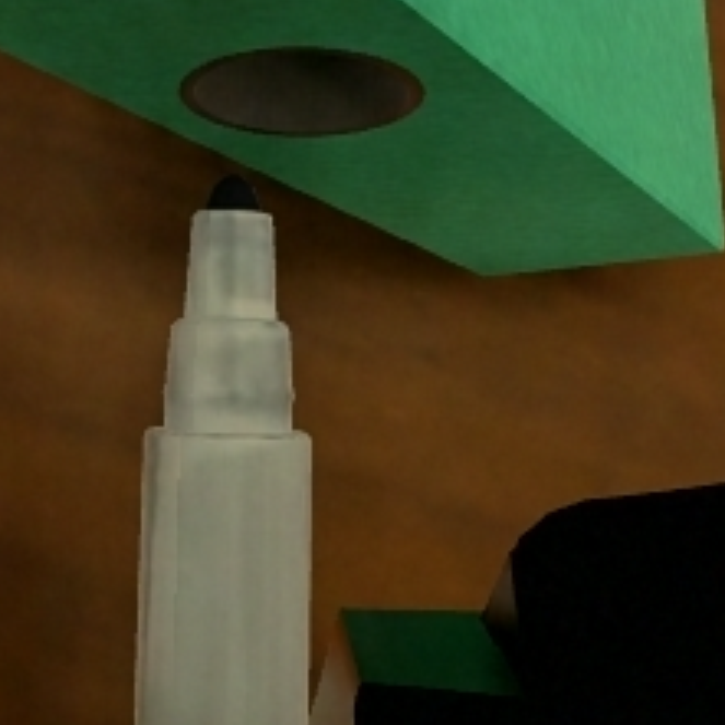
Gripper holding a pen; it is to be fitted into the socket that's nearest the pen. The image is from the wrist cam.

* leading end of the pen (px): [233, 175]

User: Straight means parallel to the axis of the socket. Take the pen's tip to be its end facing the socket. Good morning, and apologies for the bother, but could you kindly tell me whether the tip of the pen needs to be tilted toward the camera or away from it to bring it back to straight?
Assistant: Away

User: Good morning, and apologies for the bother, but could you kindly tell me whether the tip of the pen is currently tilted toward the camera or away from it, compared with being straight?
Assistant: Toward
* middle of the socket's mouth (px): [300, 96]
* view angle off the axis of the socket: 69 degrees
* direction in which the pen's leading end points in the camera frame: [0.03, -0.99, 0.15]
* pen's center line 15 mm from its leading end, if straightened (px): [224, 429]
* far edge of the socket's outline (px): [296, 132]
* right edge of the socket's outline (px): [409, 98]

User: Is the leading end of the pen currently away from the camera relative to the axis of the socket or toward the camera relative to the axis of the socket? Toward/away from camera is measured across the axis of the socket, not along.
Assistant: away

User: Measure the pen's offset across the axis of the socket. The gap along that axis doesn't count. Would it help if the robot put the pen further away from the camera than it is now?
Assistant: No
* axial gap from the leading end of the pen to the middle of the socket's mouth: 3.9 mm
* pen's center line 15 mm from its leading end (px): [227, 430]
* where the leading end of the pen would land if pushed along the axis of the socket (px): [235, 114]

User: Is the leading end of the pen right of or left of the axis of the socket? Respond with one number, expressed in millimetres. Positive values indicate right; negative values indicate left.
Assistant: -3.8
